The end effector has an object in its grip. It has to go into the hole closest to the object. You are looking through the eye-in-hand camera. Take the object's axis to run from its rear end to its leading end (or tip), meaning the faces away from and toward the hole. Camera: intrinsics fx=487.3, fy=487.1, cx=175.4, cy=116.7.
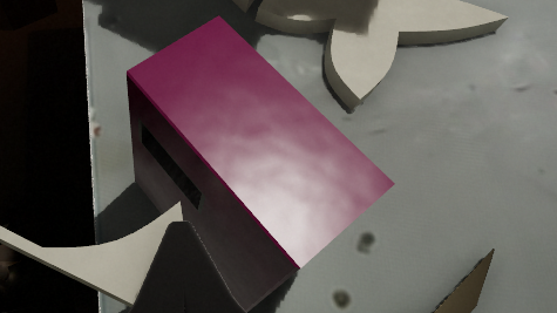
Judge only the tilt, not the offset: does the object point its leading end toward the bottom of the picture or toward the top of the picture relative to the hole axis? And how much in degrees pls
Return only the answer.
up, 26 degrees
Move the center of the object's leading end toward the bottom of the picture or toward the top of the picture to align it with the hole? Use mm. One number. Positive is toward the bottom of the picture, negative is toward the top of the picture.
-10.4
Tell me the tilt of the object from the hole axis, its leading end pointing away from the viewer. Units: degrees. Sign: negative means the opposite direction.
+6
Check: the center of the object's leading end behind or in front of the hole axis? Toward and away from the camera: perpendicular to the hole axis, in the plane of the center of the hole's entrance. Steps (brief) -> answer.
Leading end at (180, 207), hole at (169, 166)
Gap along the axis ≈ 6.0 mm
Pushed straight in, it lands at (199, 193)
Its miss has a component of 8.1 px toward the viewer
Scale that way ≈ 1.04 px/mm
Offset = 8.1 / 1.04 = 7.8 mm
So: in front
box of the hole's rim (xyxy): [141, 121, 201, 210]
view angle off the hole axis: 74 degrees
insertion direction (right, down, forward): [0.78, -0.52, 0.33]
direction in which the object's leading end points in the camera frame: [0.42, -0.80, 0.44]
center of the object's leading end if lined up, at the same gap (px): (151, 178)
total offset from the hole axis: 13.0 mm
